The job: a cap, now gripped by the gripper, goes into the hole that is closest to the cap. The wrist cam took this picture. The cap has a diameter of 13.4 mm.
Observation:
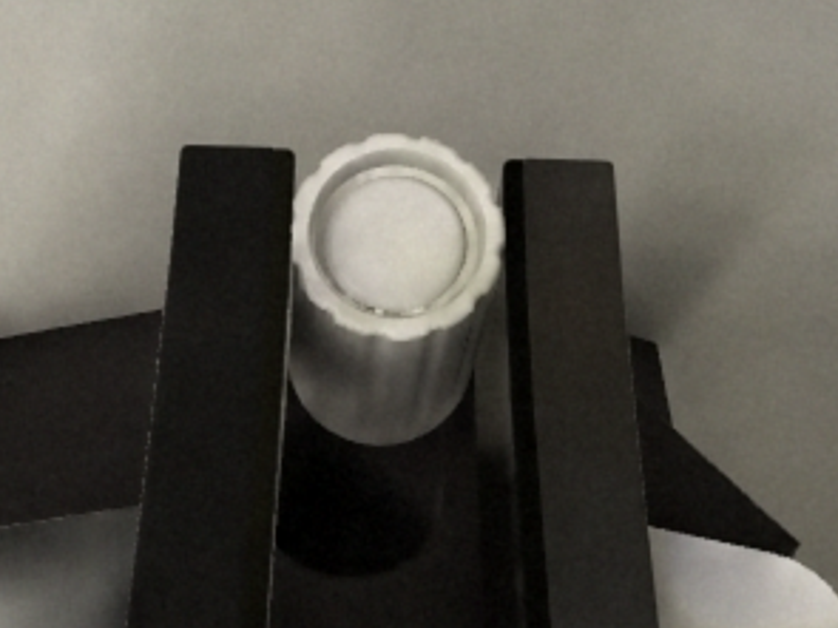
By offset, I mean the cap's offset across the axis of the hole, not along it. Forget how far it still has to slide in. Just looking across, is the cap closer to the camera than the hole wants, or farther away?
farther away
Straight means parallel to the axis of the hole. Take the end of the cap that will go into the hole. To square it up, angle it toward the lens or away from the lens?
Toward the lens
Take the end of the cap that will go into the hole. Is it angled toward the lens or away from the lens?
Away from the lens
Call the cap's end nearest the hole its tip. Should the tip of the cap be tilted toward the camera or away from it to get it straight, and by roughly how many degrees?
Toward the camera, 16°
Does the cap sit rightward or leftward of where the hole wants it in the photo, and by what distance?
Rightward, 1 mm
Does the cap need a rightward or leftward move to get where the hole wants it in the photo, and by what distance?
Leftward, 1 mm
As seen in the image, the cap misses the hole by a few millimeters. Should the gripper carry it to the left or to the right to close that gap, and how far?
To the left, 1 mm
